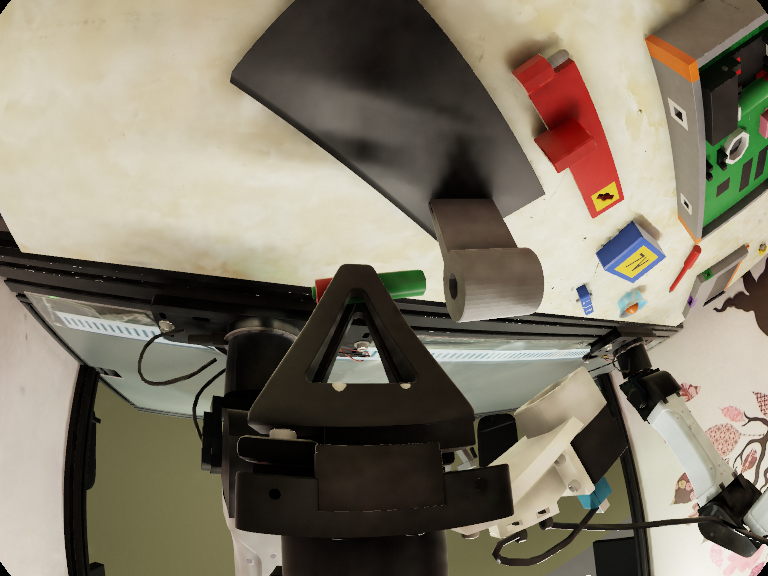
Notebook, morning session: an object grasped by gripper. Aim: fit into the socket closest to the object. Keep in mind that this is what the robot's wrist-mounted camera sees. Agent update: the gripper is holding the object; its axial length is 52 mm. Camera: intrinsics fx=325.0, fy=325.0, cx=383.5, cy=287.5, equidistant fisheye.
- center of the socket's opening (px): [453, 286]
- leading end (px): [422, 282]
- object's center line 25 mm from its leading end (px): [371, 287]
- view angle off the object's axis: 69°
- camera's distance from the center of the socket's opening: 16.1 cm
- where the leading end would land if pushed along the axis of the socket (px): [453, 280]
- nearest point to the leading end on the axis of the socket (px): [422, 288]

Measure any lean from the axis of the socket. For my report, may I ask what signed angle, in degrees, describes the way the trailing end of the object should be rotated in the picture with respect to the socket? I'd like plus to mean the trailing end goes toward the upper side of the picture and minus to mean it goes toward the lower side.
+2°

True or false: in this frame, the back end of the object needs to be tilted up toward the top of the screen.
True

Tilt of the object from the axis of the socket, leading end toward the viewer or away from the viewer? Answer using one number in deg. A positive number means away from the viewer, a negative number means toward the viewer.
8
